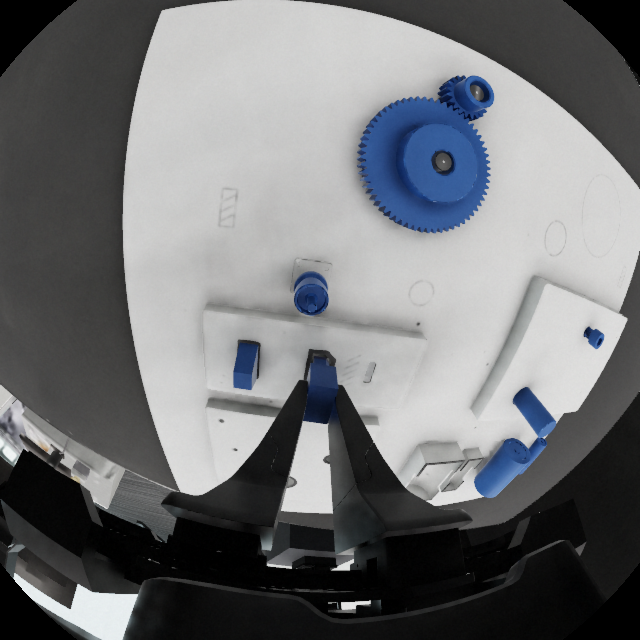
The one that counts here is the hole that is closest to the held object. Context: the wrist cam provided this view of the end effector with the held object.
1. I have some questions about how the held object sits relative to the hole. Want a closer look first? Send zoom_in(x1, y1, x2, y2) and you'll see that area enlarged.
zoom_in(260, 330, 370, 440)
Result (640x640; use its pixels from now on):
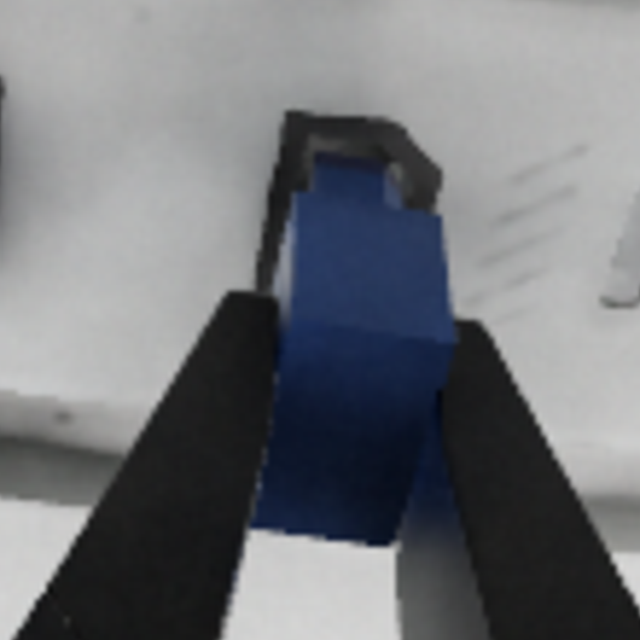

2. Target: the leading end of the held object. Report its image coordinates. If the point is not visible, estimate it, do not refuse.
(341, 237)

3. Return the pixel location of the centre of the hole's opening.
(346, 226)

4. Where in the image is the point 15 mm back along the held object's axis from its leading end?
(342, 342)

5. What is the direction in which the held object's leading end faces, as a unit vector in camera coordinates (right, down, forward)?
[-0.01, -0.40, 0.92]

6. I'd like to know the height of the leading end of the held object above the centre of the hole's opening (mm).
3.6

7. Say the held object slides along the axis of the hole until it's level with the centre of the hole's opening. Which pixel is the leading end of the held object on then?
(339, 213)

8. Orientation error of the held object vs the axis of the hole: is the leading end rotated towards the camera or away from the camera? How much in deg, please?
3° away

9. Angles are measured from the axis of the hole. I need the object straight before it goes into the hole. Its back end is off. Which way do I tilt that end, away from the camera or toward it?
Away from the camera.

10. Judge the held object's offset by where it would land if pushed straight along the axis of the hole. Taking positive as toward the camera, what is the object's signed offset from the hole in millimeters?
+1.5 mm

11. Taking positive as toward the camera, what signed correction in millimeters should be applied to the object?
-1.5 mm
